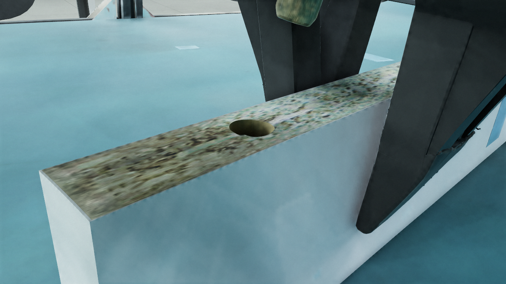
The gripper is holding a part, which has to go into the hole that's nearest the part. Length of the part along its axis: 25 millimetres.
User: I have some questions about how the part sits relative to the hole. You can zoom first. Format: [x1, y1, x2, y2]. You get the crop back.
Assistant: [140, 0, 370, 230]
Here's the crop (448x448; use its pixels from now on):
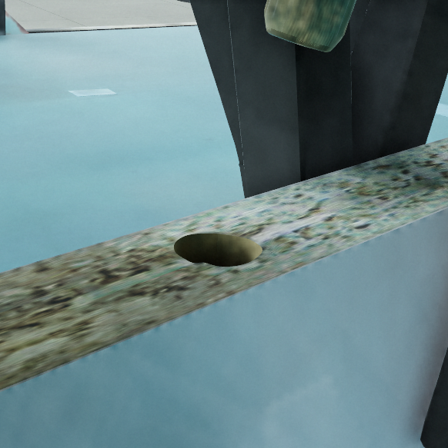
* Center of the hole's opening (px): [218, 248]
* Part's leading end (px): [297, 43]
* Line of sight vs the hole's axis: 65.9°
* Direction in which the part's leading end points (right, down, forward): [-0.29, 0.90, 0.33]
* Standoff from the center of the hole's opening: 0.0184 m
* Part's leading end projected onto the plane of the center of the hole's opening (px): [278, 228]
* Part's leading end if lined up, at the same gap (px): [232, 52]
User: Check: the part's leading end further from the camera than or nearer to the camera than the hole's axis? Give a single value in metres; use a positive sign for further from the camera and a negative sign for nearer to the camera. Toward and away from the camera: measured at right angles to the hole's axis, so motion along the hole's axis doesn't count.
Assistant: 0.0063
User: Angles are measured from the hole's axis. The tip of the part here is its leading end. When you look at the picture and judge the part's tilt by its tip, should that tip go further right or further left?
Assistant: The tip should go further right.
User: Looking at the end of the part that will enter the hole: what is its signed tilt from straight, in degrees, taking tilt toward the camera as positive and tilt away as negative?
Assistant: 6.8°
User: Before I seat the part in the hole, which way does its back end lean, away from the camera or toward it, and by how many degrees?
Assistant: Away from the camera, by 6.8 degrees.
